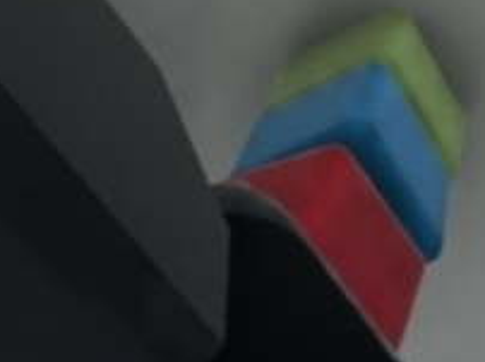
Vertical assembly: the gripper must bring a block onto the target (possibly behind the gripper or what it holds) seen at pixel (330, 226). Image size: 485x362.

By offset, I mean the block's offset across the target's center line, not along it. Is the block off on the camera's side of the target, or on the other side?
the camera's side
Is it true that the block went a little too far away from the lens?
No
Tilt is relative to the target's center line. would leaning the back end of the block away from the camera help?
no
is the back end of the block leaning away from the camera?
yes
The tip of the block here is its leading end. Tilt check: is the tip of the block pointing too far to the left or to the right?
right
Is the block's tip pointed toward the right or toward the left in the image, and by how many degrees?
Toward the right, 4°
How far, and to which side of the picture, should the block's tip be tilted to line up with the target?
4° to the left
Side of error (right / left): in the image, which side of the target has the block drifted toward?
Left
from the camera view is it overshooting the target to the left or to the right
to the left
